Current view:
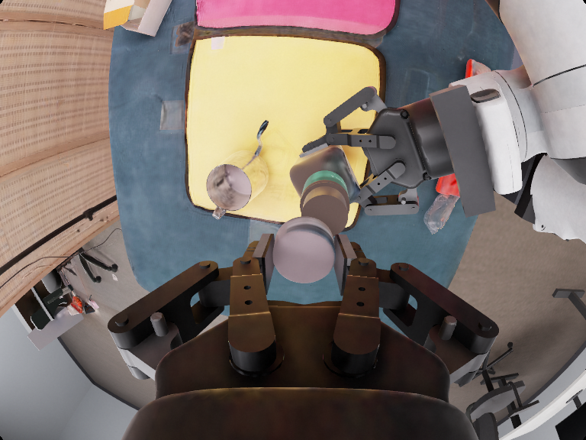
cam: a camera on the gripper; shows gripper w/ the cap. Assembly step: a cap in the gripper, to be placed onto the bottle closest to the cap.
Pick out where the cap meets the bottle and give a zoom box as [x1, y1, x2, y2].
[230, 170, 370, 310]
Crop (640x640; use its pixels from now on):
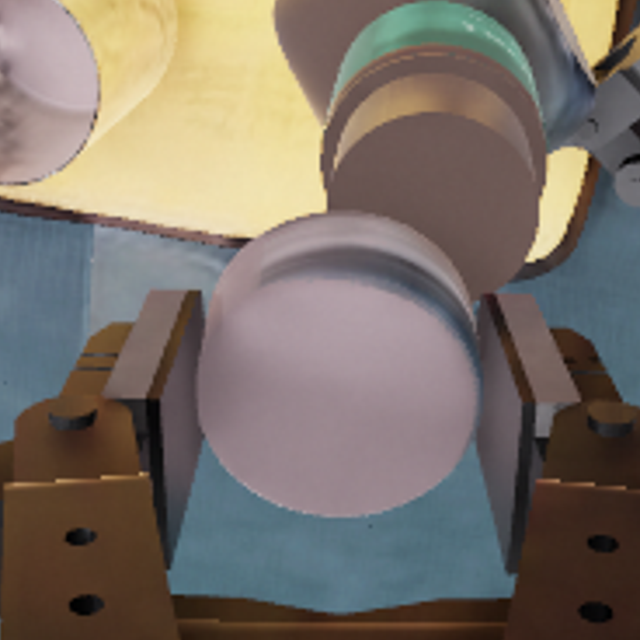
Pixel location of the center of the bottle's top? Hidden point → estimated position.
(433, 215)
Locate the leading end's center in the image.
(340, 332)
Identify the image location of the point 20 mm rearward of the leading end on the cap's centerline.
(339, 406)
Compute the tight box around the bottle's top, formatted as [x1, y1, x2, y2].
[325, 112, 540, 310]
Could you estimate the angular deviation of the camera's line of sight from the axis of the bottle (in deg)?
24°
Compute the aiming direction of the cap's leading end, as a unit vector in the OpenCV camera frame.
[0.05, -0.40, 0.91]
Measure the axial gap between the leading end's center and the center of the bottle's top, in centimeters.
0.78 cm
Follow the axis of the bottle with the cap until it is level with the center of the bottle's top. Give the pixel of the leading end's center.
(345, 307)
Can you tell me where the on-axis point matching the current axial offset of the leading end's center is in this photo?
(431, 238)
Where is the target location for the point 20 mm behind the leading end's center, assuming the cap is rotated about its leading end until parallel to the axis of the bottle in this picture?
(325, 408)
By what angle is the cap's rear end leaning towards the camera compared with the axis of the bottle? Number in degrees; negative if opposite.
2
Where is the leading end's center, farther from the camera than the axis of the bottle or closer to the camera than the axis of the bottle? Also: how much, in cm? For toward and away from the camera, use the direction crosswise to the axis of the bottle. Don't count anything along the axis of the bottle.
farther, 1.71 cm
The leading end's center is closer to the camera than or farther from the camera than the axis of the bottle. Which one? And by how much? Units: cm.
farther, 1.71 cm
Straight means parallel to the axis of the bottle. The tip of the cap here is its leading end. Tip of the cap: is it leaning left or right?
Left.
